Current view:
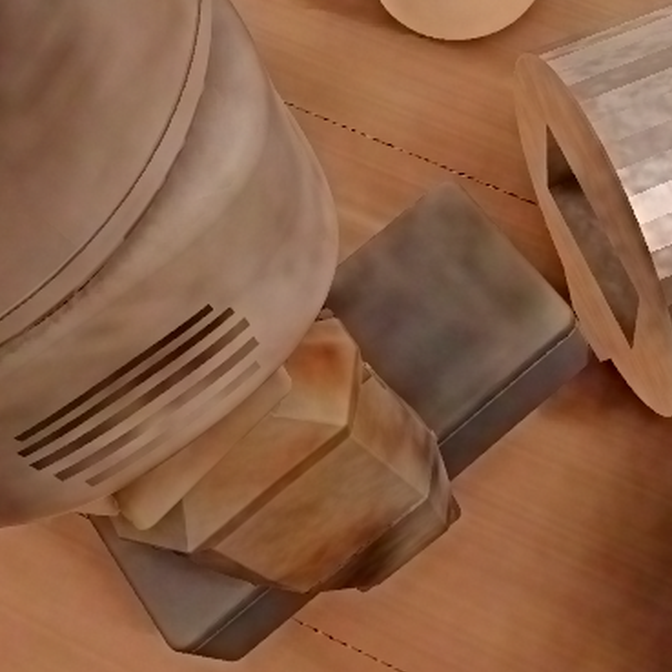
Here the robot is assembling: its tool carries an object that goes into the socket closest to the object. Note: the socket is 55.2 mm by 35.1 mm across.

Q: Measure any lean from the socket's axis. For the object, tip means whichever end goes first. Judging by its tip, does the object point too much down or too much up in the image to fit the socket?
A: up
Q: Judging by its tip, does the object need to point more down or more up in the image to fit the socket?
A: down
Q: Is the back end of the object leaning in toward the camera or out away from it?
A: away
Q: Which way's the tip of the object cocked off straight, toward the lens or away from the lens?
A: Toward
